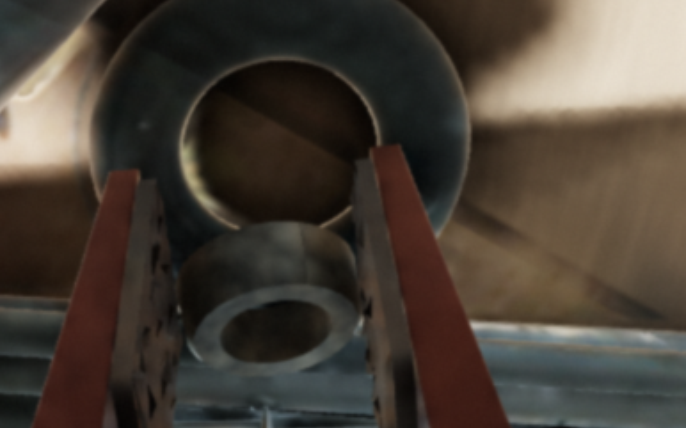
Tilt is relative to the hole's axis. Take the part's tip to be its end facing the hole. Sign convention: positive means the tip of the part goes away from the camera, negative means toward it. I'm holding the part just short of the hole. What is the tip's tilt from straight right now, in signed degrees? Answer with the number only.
-25.6
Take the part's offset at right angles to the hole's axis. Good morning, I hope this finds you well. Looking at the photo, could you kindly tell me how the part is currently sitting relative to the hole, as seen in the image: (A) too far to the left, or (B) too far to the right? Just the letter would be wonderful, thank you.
A
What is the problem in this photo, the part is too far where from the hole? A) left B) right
A
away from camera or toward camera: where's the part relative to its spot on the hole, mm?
away from camera, 9 mm
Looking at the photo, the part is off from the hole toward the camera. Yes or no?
No
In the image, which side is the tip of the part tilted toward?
Left
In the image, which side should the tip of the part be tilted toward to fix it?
Right
